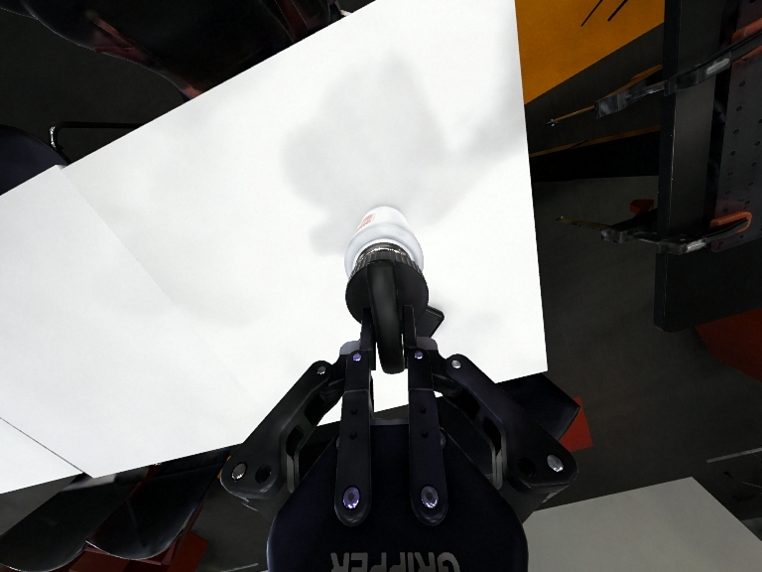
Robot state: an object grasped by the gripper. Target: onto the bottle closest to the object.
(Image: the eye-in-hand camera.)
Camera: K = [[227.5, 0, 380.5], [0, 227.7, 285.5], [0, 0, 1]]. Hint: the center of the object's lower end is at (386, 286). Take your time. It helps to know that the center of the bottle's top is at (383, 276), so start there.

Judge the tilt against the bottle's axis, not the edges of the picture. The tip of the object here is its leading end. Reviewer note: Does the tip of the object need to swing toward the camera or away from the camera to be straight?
The tip needs to swing 4° away from the camera.
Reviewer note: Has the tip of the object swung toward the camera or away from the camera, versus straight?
The tip has swung 4° toward the camera.
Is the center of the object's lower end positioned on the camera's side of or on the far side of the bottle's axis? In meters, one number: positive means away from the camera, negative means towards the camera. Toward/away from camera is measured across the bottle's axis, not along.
0.001
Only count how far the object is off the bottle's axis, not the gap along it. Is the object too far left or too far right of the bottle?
right
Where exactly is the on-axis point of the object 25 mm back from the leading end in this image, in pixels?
(387, 301)
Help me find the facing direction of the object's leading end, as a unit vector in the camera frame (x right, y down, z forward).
[0.00, -0.48, 0.88]
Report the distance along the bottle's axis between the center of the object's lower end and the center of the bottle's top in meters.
Hard to tell from this far: probably 0.017 to 0.040 m. A closer look would help.
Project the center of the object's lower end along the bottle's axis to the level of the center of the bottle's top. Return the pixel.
(386, 277)
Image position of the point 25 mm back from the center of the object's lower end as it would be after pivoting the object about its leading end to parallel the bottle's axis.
(386, 299)
